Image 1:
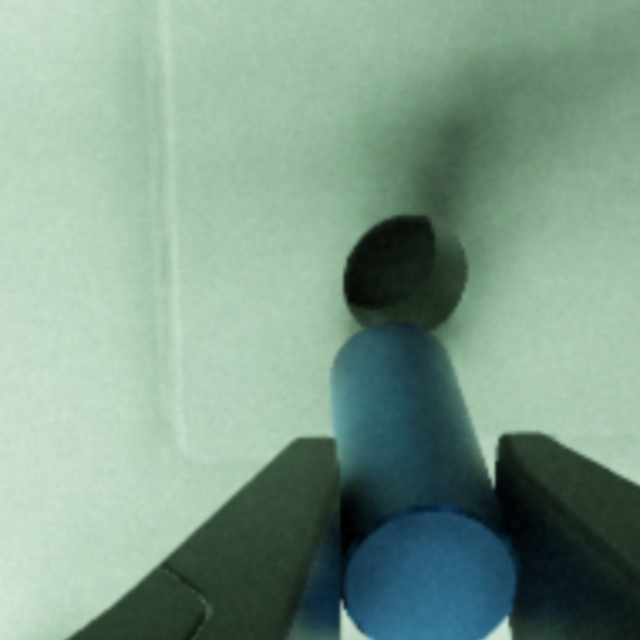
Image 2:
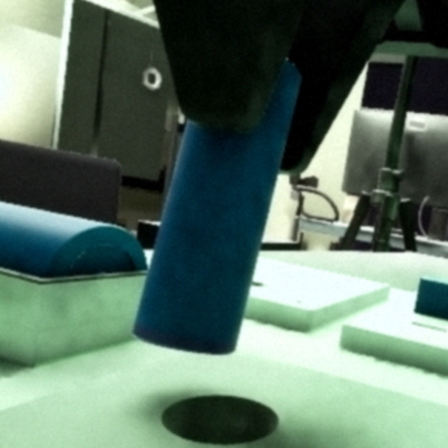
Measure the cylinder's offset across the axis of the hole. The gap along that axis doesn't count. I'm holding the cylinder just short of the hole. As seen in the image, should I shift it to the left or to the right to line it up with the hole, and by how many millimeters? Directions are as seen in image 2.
To the right, 7 mm
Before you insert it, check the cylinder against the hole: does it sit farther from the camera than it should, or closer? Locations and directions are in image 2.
Farther
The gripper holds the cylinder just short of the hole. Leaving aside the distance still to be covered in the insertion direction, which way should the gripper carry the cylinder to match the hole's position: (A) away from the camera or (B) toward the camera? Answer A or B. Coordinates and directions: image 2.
B
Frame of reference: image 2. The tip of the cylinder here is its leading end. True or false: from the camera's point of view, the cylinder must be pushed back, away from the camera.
False
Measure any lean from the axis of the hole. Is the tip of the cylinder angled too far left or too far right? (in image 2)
Too far left
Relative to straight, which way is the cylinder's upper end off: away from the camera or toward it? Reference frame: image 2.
Its upper end is off away from the camera.
